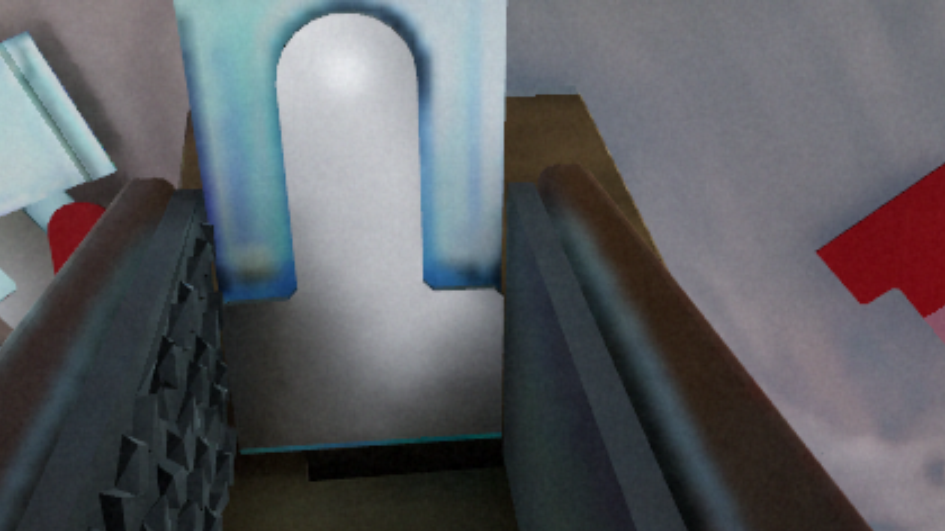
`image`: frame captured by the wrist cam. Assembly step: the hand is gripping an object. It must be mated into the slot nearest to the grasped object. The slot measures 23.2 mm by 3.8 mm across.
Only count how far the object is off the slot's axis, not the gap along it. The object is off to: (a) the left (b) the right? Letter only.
a
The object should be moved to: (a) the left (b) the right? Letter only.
b
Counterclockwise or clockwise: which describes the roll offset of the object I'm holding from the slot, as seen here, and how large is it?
Clockwise, 2°.
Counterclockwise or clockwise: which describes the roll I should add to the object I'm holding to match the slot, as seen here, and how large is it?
Counterclockwise, 2°.
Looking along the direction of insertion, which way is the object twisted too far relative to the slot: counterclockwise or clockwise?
clockwise
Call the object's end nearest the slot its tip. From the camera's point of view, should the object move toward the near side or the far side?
Toward the far side.
